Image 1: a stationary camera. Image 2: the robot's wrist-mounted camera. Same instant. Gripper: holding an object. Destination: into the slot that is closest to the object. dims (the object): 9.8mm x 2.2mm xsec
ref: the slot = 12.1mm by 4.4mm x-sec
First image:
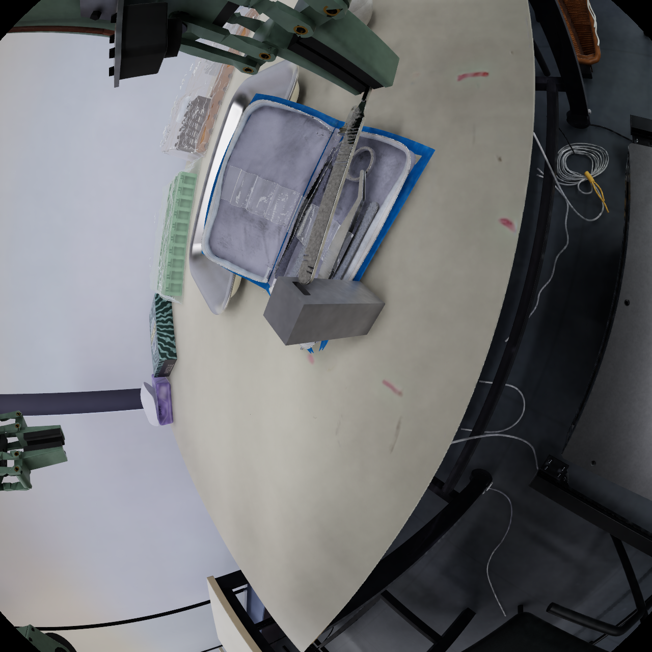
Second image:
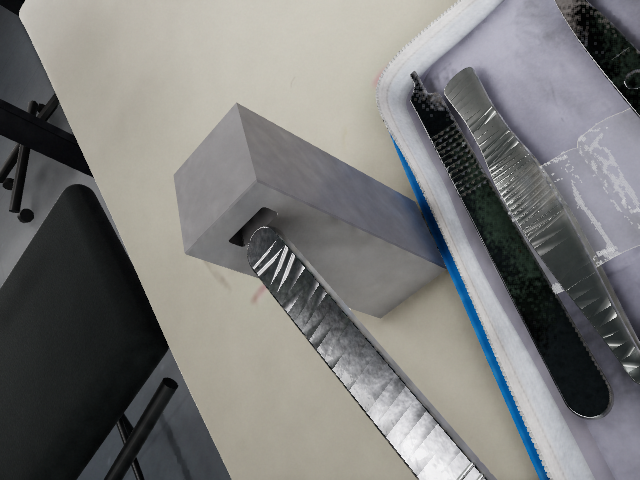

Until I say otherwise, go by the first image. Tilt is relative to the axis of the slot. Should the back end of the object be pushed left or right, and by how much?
Right, 7°
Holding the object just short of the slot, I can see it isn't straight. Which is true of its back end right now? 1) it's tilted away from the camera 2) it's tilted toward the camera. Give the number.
1
